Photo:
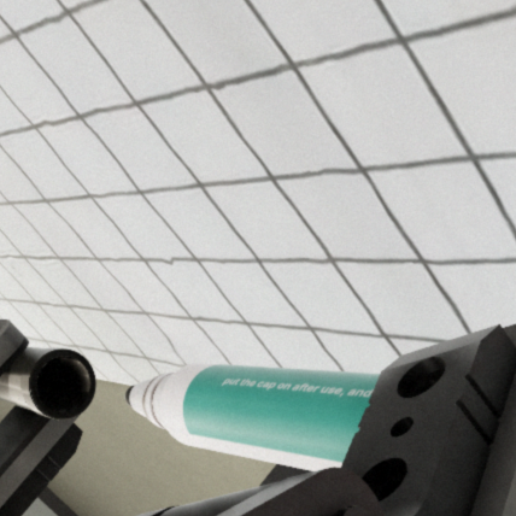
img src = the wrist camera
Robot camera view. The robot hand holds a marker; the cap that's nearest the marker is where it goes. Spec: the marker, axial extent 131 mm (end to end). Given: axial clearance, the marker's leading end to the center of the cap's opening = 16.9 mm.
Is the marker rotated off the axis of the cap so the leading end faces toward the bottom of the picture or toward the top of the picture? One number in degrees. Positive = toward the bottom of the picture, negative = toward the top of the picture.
2
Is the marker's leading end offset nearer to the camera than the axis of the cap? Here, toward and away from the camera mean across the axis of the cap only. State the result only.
no
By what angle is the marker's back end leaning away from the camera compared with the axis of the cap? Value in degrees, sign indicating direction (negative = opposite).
0
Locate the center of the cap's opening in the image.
[64, 384]
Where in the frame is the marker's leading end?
[127, 395]
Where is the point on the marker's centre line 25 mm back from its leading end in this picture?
[181, 402]
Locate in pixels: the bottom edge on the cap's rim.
[58, 412]
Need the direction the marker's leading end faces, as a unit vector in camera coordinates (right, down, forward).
[-0.52, -0.09, 0.85]
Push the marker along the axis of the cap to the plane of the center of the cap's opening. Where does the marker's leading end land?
[96, 389]
